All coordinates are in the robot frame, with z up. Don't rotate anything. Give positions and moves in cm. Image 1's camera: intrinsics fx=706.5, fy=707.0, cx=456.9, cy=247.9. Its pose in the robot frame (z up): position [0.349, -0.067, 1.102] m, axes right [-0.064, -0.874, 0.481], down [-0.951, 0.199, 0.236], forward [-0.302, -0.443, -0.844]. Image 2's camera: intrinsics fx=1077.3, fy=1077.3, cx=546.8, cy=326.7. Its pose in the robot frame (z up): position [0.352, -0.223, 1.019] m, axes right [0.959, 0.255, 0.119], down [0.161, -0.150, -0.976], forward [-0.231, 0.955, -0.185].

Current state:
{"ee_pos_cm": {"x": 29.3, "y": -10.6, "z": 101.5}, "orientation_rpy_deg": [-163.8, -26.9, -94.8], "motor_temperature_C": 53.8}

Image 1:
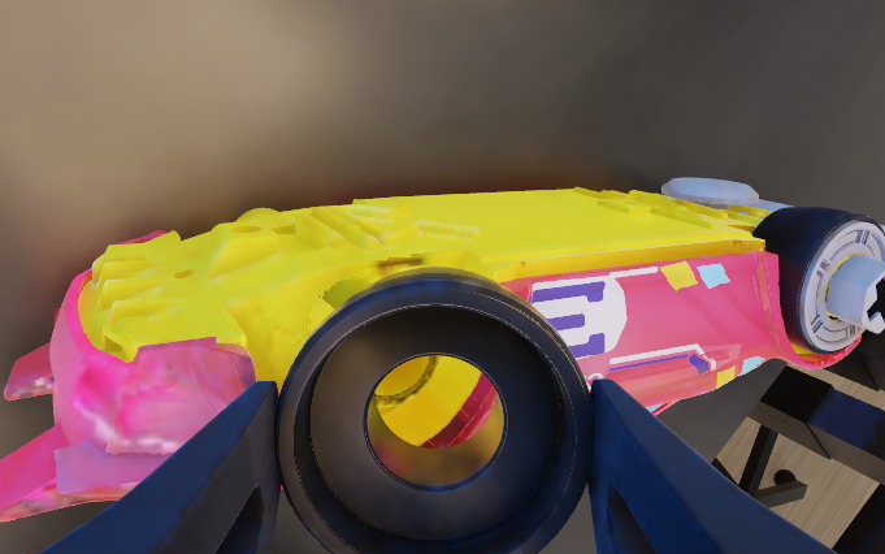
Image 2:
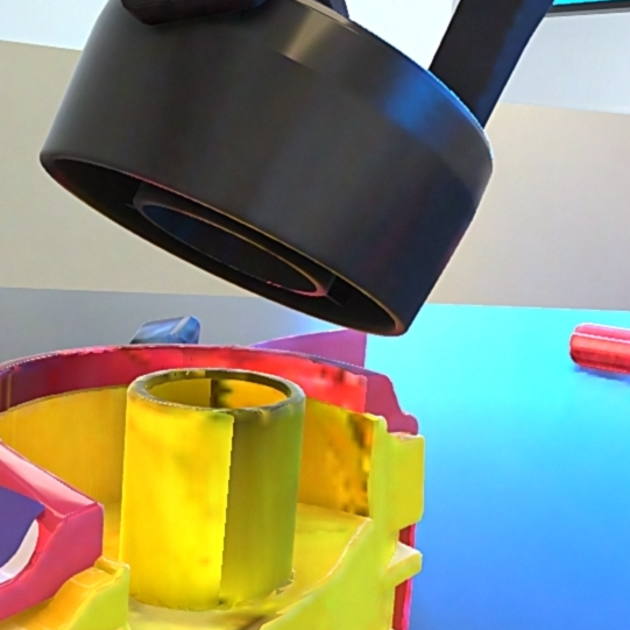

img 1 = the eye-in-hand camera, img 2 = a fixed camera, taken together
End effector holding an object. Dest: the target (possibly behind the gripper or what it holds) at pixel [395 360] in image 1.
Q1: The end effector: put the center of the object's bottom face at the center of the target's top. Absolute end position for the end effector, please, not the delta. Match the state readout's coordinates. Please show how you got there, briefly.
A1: Now at {"x": 29.3, "y": -10.6, "z": 101.5}
Move by {"x": -0.1, "y": 0.1, "z": -1.6}
x: 29.3 - 0.1 = 29.2
y: -10.6 + 0.1 = -10.5
z: 101.5 - 1.6 = 99.9
So: {"x": 29.2, "y": -10.5, "z": 99.9}

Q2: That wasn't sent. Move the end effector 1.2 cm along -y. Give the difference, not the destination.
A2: {"x": 0.0, "y": -1.2, "z": 0.0}
